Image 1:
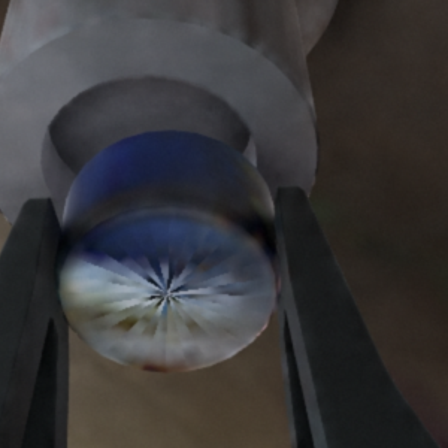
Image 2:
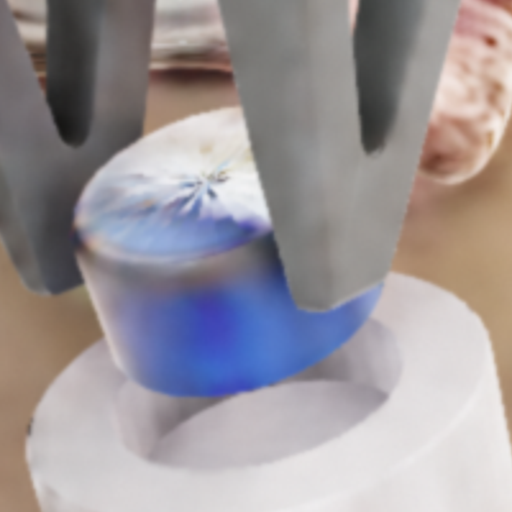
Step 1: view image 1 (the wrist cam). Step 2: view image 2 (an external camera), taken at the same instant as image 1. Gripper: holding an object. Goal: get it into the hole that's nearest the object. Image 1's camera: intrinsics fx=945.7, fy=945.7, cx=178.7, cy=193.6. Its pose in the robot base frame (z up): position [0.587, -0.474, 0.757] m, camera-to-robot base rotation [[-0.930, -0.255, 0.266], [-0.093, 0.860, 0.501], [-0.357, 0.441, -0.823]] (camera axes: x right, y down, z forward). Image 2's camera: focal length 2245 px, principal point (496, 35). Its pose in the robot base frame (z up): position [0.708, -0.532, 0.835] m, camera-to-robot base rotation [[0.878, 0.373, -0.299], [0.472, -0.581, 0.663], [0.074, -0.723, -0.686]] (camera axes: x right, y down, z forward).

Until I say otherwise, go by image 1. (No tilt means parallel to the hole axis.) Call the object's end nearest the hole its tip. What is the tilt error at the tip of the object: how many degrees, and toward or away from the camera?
8° away from the camera
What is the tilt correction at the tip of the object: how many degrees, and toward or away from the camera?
8° toward the camera
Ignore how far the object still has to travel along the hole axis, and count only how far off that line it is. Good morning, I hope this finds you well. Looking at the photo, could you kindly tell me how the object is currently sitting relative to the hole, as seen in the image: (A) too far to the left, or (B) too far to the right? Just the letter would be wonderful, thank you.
B
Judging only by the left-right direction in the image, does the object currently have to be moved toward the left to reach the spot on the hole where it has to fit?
Yes
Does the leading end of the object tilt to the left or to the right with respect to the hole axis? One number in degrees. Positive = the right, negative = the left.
0
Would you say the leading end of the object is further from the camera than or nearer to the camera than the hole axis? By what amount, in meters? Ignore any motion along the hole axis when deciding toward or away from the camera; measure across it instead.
Further, 0.005 m
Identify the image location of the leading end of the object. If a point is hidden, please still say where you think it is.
(169, 221)
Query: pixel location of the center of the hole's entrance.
(148, 164)
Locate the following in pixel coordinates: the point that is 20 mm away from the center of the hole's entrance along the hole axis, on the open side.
(144, 264)
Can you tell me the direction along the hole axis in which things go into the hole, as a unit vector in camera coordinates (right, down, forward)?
[0.00, -0.66, 0.75]
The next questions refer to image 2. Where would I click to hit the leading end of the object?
(247, 304)
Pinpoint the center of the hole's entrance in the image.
(258, 384)
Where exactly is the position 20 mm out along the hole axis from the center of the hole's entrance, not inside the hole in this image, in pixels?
(217, 217)
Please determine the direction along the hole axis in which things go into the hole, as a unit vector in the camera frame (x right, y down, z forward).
[0.16, 0.91, 0.38]
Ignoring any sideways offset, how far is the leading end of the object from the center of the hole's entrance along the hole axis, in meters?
0.006 m
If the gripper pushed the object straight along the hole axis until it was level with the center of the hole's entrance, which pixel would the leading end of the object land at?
(259, 354)
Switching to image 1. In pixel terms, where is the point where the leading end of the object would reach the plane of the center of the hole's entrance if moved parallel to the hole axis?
(169, 192)
